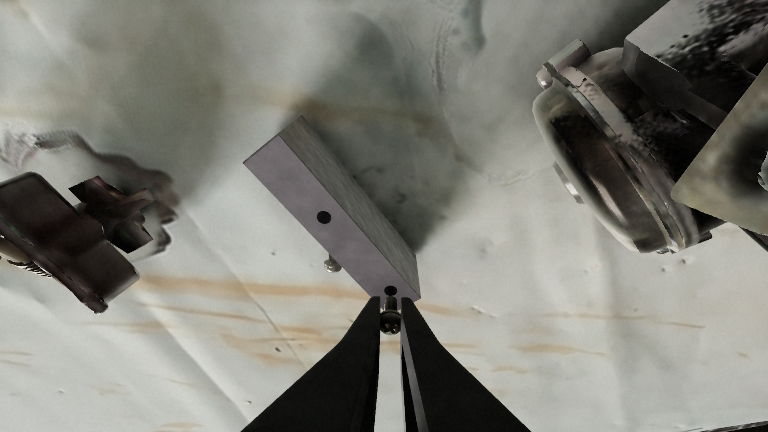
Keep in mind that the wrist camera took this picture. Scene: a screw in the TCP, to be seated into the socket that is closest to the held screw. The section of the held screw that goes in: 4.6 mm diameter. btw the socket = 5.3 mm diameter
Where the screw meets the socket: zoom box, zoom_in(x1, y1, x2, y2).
zoom_in(340, 240, 440, 340)
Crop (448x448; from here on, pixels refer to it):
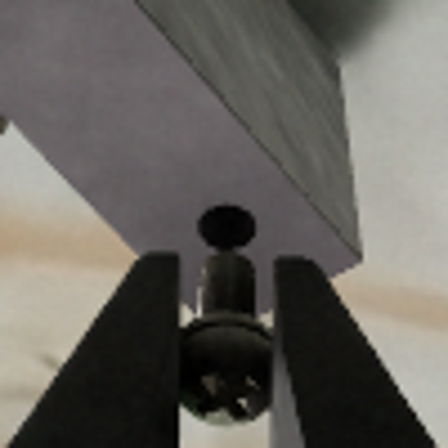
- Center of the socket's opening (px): [227, 227]
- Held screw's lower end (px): [227, 269]
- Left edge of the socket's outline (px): [197, 227]
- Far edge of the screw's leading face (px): [227, 291]
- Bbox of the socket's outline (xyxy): [197, 204, 257, 250]
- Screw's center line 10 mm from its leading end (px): [226, 353]
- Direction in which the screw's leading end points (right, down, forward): [0.03, -0.43, 0.90]
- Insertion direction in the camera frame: [0.02, -0.46, 0.89]
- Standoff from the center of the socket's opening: 7.5 mm
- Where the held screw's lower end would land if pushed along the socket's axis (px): [227, 212]

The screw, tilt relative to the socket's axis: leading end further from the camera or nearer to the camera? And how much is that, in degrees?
Further, 2.3°

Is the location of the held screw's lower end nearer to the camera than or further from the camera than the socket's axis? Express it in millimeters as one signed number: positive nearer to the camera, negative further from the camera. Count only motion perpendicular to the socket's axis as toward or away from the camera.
1.8

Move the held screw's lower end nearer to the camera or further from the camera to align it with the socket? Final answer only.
Further
